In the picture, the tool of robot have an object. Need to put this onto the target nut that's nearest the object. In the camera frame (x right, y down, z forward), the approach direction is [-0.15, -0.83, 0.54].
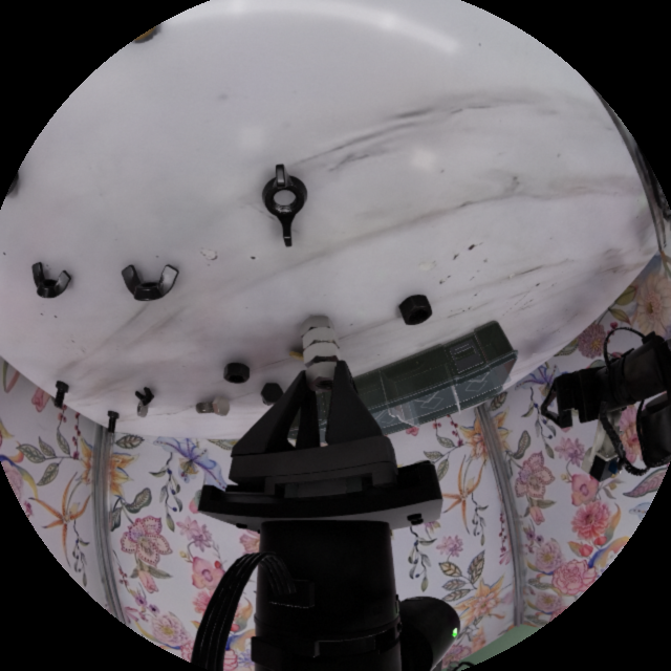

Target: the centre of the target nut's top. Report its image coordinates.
(323,365)
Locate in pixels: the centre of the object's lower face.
(324,369)
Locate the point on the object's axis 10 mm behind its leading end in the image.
(325,382)
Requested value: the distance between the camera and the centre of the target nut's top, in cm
17.2 cm
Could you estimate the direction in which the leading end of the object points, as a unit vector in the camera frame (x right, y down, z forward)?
[-0.14, -0.82, 0.56]
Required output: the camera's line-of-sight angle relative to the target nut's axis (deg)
64°
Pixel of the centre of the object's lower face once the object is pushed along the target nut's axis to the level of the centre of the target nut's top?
(323,363)
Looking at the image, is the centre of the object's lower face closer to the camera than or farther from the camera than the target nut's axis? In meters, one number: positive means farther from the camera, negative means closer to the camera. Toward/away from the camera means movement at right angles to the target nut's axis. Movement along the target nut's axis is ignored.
-0.0029
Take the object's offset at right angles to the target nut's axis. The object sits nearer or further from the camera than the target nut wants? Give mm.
Nearer, 2.9 mm.
